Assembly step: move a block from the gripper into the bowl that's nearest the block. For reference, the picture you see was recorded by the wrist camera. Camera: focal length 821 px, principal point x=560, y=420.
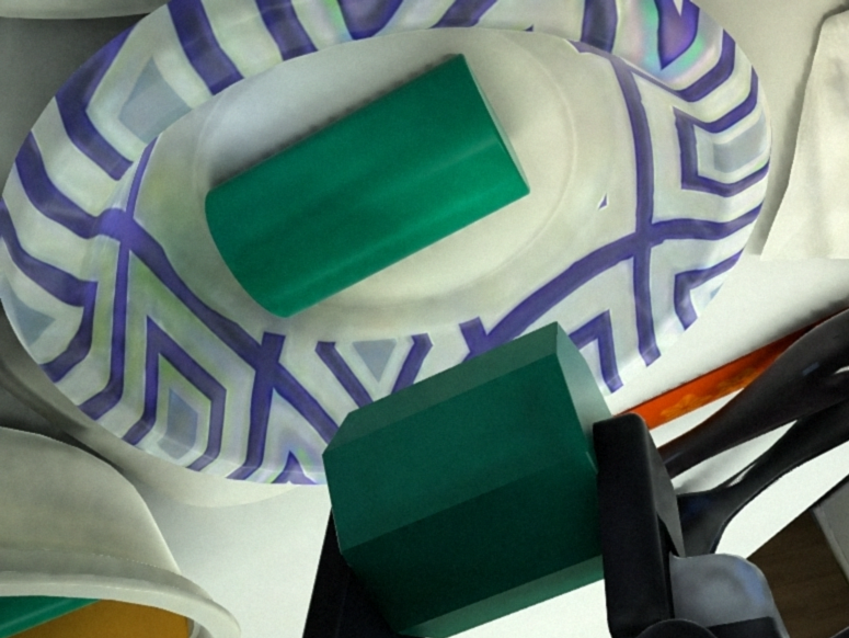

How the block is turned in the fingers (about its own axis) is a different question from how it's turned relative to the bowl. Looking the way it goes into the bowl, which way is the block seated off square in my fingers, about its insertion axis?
Clockwise

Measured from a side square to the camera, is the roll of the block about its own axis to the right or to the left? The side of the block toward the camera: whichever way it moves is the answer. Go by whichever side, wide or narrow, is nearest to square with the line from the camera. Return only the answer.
Left

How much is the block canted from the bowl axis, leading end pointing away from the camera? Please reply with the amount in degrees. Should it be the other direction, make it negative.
-3

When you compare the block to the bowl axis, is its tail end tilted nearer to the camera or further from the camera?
Further

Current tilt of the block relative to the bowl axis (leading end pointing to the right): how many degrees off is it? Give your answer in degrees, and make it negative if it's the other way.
1

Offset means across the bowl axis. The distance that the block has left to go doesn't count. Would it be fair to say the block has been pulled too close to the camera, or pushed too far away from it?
pulled
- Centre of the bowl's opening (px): x=437, y=302
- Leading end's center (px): x=468, y=384
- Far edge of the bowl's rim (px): x=479, y=436
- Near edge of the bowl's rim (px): x=354, y=35
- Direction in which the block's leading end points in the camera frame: [-0.29, -0.87, 0.39]
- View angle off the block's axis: 63°
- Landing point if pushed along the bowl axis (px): x=428, y=252
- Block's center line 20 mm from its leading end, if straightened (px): x=499, y=484
